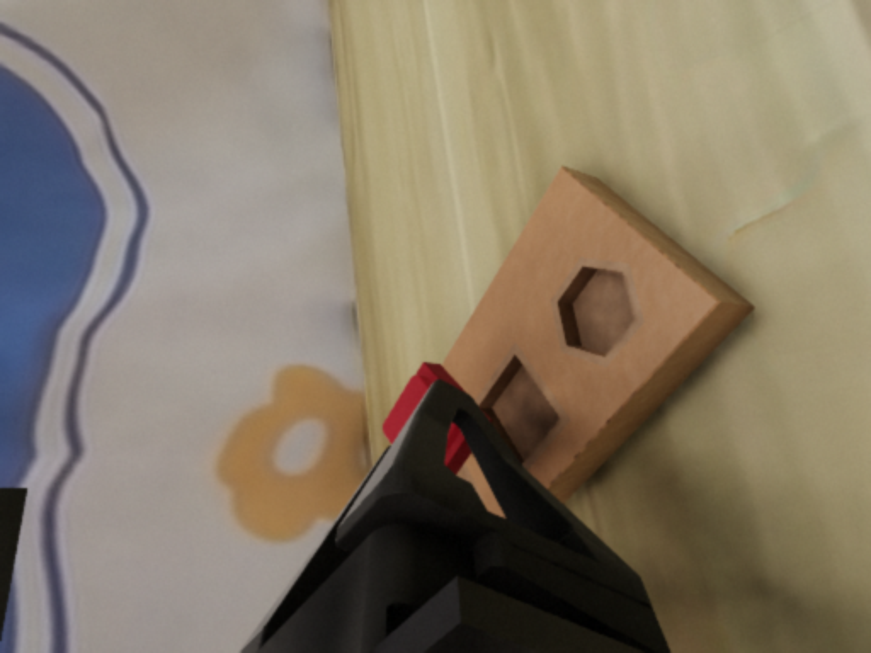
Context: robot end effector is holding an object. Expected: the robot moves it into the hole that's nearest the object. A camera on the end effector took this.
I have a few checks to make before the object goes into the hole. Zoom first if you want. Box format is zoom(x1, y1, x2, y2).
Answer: zoom(370, 270, 600, 500)
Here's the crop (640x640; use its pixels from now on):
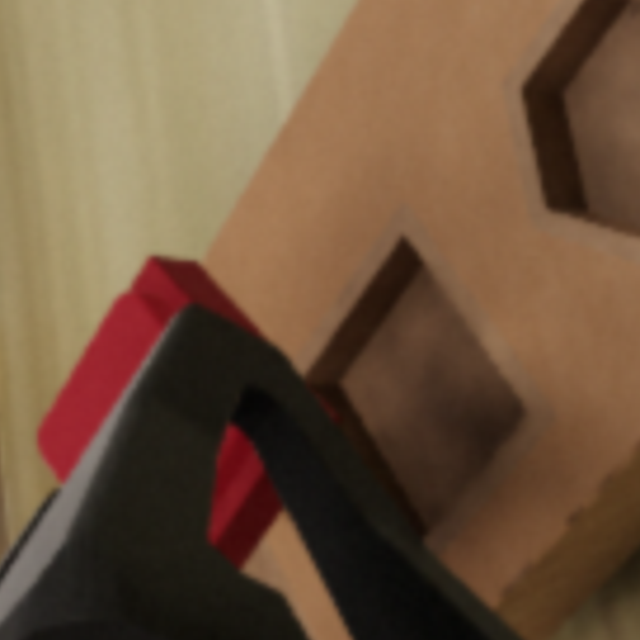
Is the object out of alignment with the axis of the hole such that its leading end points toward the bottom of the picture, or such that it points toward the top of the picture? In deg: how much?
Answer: Down, 2 degrees
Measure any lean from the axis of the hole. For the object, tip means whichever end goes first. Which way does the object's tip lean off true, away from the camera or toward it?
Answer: Away
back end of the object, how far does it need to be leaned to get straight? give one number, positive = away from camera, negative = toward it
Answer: +12°
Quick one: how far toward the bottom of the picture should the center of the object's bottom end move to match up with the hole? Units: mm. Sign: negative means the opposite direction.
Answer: -3
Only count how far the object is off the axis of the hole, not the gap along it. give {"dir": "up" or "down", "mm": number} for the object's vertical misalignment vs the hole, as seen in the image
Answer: {"dir": "down", "mm": 3}
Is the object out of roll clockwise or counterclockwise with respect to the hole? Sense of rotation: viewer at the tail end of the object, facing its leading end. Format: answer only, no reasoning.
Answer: Counterclockwise
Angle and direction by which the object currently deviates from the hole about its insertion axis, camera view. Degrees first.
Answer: 9° counterclockwise
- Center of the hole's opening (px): [403, 397]
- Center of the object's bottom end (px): [206, 432]
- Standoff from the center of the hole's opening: 35 mm
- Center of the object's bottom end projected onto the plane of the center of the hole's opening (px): [404, 418]
